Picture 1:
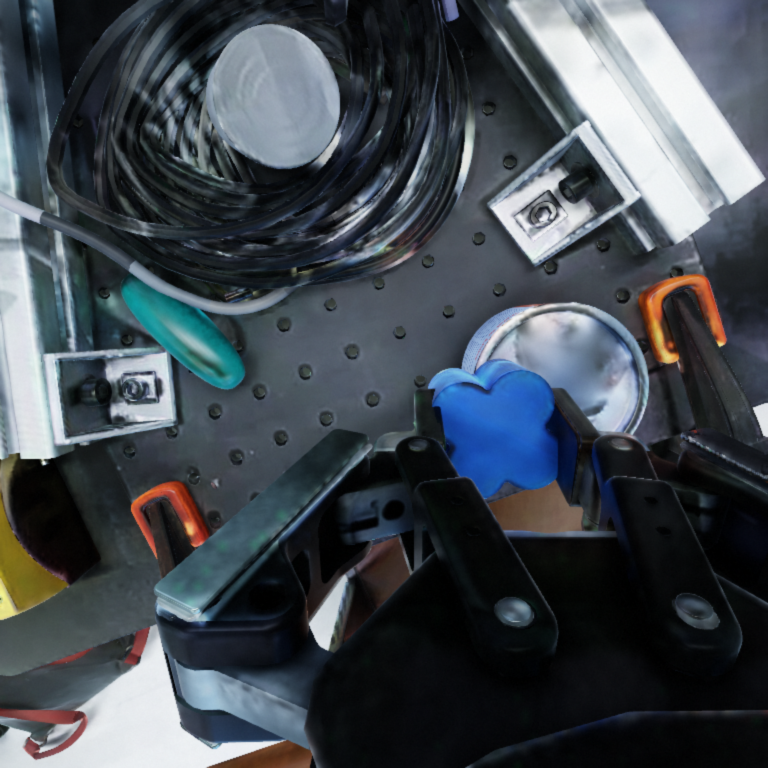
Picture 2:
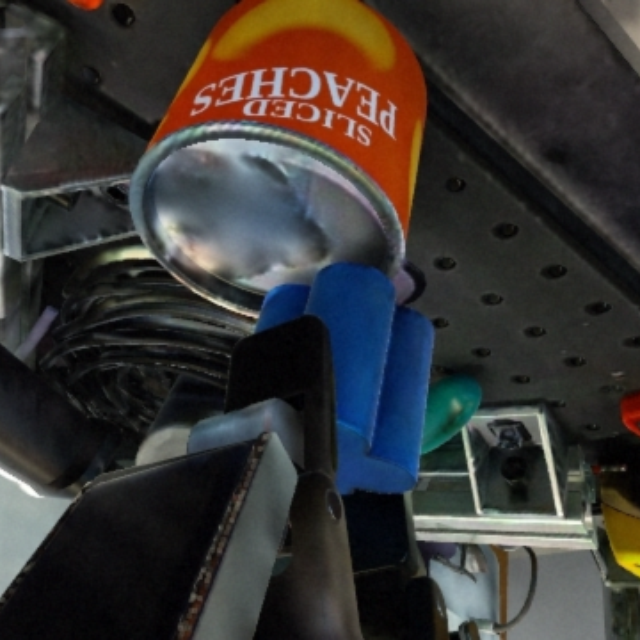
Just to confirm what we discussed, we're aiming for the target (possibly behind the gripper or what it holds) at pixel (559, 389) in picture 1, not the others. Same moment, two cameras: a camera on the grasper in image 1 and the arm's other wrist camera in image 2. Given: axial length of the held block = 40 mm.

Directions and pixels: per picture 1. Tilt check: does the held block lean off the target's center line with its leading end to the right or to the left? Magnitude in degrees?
0°
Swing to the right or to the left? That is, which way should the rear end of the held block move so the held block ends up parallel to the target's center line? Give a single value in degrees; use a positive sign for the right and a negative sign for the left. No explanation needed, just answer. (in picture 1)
0
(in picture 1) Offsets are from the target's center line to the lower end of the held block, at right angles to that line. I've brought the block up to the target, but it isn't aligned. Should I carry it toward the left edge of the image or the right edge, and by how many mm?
The right edge, 29 mm
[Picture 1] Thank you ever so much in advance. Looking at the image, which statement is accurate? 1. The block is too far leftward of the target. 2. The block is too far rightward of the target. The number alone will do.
1
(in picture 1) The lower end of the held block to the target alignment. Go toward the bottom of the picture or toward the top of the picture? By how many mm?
up, 8 mm
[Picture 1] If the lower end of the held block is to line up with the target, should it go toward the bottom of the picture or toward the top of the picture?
up
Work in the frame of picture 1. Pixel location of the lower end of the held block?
[480, 411]
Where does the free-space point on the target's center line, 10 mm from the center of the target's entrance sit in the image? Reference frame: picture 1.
[567, 393]
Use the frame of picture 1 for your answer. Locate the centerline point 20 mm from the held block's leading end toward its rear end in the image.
[487, 422]
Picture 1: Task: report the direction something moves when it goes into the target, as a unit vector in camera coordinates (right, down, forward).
[0.06, -0.14, 0.99]
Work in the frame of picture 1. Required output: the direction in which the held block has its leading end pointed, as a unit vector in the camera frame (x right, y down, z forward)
[0.05, -0.14, 0.99]
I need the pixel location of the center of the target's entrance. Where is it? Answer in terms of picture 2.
[264, 241]
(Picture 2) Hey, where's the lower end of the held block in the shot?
[348, 317]
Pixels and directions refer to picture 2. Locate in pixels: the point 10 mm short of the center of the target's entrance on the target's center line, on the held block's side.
[252, 274]
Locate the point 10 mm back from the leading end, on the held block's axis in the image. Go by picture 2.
[341, 350]
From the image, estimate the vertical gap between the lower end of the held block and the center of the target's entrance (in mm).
2 mm
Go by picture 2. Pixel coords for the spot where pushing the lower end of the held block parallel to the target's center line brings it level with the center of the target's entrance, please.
[349, 312]
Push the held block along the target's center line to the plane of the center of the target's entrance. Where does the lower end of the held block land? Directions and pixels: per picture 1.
[479, 410]
